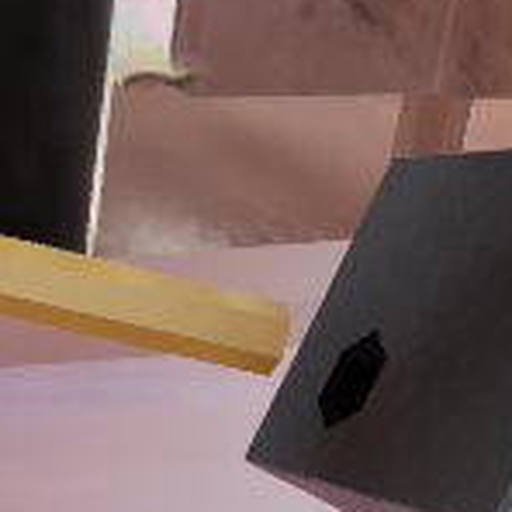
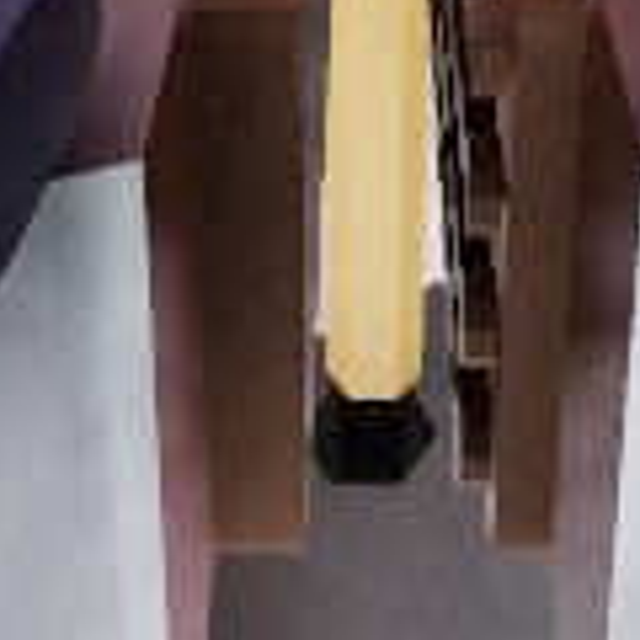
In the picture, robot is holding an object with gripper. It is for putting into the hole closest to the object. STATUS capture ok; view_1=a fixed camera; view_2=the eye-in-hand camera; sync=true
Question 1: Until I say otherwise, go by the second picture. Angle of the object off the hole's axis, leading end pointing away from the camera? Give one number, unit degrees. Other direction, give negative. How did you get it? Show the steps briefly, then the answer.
If it were straight, the object would be seen about 33° from end-on
It's seen about 50° from end-on
Its back end leans 50 - 33 = 17° further from the camera, so its leading end points nearer to the camera
Answer: -17
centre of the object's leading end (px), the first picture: (278, 339)
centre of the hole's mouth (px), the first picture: (351, 380)
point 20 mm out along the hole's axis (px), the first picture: (154, 273)
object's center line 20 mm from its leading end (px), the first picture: (49, 286)
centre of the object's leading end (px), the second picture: (374, 371)
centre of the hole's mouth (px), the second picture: (368, 431)
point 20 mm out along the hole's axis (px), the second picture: (366, 260)
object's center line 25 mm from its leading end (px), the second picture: (377, 54)
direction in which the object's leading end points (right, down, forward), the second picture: [-0.01, 0.86, 0.51]
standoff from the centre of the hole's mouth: 7.4 mm
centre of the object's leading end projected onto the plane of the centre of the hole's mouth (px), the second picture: (374, 429)
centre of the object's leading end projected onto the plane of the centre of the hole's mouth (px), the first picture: (349, 378)
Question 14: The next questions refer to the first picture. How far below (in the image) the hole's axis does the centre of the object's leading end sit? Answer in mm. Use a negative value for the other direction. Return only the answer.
0.0
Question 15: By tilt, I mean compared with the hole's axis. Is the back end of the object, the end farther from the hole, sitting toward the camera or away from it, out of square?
Away from it
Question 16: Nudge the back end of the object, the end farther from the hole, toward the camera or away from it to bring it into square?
Toward the camera
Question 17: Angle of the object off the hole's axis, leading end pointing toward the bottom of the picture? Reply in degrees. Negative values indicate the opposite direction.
-15
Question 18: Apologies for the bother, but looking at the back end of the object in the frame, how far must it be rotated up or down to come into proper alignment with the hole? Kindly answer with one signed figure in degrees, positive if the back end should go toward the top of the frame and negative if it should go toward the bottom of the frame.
+15°
